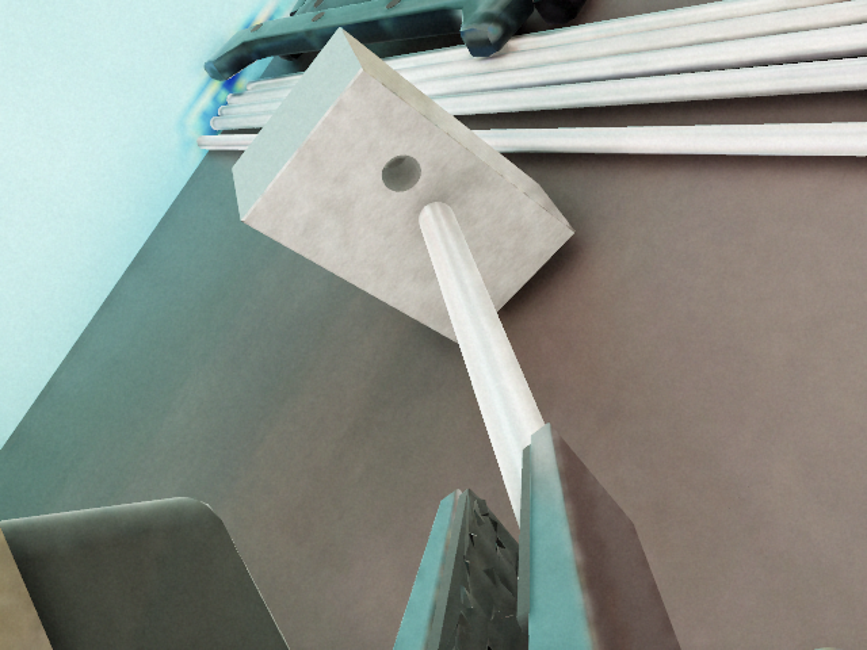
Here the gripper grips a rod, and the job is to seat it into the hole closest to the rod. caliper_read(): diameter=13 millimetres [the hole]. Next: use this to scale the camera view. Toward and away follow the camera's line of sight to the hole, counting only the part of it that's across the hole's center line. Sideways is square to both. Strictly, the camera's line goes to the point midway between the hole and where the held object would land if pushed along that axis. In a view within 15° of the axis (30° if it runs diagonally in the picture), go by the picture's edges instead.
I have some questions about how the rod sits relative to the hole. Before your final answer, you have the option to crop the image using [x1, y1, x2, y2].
[340, 120, 540, 320]
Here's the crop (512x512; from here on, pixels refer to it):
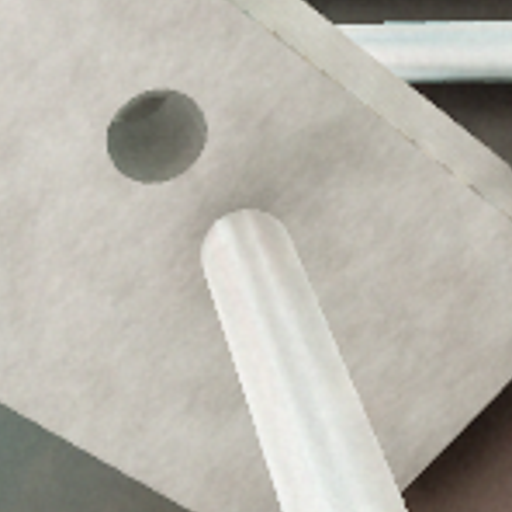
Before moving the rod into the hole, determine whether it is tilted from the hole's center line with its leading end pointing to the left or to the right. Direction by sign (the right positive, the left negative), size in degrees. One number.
3
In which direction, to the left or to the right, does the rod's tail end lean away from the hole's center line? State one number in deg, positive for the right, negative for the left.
-3
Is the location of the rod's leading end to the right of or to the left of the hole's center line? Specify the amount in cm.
right, 0.33 cm
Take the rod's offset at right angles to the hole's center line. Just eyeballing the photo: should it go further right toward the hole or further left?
It should go further left.
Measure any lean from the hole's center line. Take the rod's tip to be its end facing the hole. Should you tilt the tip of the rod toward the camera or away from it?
toward
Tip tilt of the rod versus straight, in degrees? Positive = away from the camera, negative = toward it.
+10°
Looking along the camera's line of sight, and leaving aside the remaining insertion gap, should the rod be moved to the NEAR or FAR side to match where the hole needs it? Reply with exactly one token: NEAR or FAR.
NEAR
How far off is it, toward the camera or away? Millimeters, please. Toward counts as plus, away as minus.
-13.8 mm
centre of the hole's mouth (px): (157, 136)
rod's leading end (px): (246, 251)
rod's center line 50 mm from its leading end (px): (316, 439)
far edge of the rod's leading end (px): (264, 288)
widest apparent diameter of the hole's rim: 104 px
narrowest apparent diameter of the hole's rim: 91 px
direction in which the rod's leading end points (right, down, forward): [-0.15, -0.51, 0.85]
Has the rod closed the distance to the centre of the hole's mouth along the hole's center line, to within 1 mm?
no
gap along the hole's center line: 1.14 cm
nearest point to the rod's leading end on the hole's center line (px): (178, 180)
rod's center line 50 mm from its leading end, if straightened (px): (369, 486)
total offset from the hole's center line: 1.42 cm
